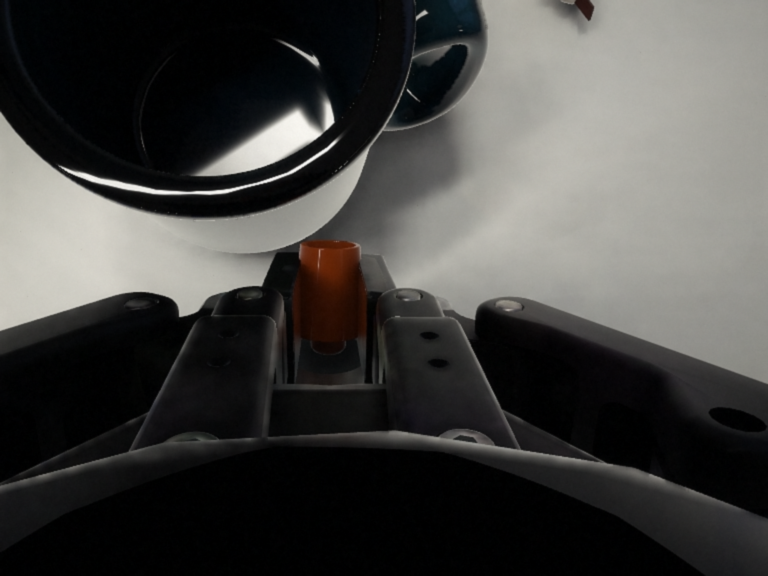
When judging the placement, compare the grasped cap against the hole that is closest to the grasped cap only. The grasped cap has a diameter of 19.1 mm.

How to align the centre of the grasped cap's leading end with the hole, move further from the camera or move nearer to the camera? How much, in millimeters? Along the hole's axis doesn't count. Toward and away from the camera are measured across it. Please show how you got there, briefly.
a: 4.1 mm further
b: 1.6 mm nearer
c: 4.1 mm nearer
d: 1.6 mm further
Leading end at (328, 350), hole at (328, 352)
Gap along the axis ≈ 1.6 mm
Pushed straight in, it lands at (327, 355)
Its miss has a component of 2.9 px nearer to the camera
Scale that way ≈ 1.86 px/mm
Offset = 2.9 / 1.86 = 1.6 mm
Answer: d
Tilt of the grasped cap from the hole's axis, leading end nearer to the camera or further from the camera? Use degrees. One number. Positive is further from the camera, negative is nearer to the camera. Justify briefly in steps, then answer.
Leading end at (328, 350)
20 mm back along its center line: (329, 276)
If it were straight, that would be at (330, 280)
The difference has a component of 5.1 px further from the camera
At about 1.47 px/mm, that's 5.1 / 1.47 = 3.5 mm
Its rear end leans asin(3.5 / 20) = 10° that way, so its leading end points nearer to the camera
Answer: -10
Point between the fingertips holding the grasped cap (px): (328, 290)
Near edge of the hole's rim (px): (327, 374)
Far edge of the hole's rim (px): (328, 334)
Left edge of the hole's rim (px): (287, 351)
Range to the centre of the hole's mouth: 15.3 cm
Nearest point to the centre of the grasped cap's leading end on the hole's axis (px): (328, 347)
